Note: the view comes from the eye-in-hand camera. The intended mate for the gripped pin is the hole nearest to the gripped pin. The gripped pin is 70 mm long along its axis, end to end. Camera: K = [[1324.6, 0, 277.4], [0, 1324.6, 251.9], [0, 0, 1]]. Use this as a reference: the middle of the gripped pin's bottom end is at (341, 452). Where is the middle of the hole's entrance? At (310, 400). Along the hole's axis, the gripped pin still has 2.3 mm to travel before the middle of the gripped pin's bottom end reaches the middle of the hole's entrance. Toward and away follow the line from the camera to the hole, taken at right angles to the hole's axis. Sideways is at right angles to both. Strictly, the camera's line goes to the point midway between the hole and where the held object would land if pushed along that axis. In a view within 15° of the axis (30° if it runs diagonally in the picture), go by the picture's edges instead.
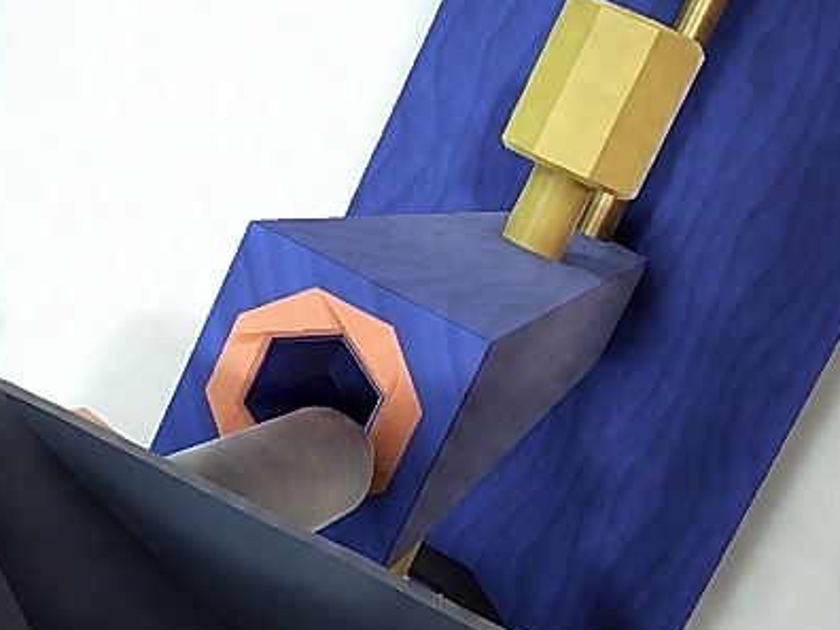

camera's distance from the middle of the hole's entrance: 12.6 cm
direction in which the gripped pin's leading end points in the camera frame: [0.42, -0.03, 0.91]
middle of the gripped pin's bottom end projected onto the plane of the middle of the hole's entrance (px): (348, 448)
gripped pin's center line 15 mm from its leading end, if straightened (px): (287, 485)
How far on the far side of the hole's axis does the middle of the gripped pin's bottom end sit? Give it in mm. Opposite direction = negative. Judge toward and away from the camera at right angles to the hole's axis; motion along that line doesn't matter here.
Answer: -1.2
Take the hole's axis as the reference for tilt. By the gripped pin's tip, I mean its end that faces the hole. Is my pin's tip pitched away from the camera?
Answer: No.
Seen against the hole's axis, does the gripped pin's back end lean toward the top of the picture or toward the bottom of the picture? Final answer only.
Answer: up
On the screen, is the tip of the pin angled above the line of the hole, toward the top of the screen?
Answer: No
